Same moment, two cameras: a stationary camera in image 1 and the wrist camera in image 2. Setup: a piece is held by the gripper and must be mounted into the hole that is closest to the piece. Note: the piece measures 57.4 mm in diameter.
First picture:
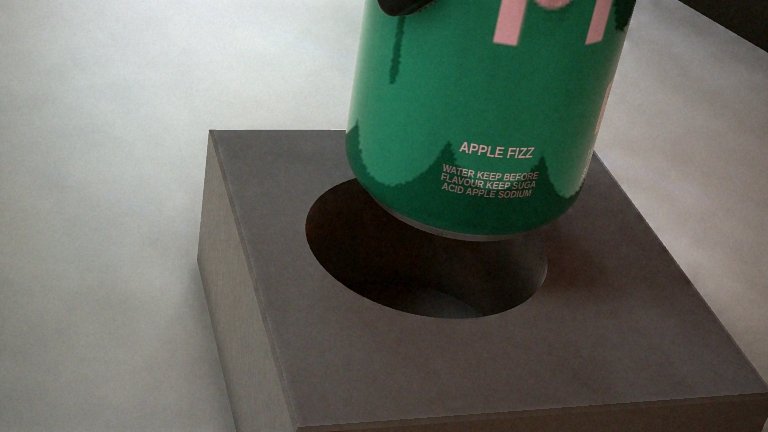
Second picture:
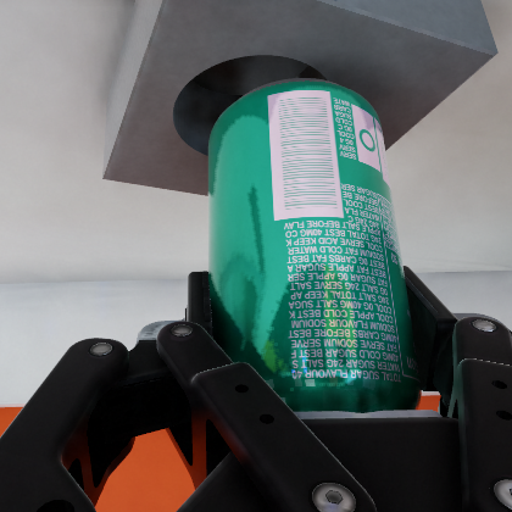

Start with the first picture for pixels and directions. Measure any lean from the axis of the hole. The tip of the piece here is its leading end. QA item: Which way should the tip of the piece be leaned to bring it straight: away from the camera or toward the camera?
The tip should be leaned 2° toward the camera.

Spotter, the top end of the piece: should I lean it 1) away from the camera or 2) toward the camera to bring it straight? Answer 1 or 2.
1

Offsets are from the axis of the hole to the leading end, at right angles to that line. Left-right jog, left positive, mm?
4.3 mm

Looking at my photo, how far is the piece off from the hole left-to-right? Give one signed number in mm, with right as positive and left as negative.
+4.3 mm

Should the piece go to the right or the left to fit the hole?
It should go to the left.

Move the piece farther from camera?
No

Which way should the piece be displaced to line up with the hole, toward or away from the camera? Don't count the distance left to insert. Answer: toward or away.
toward
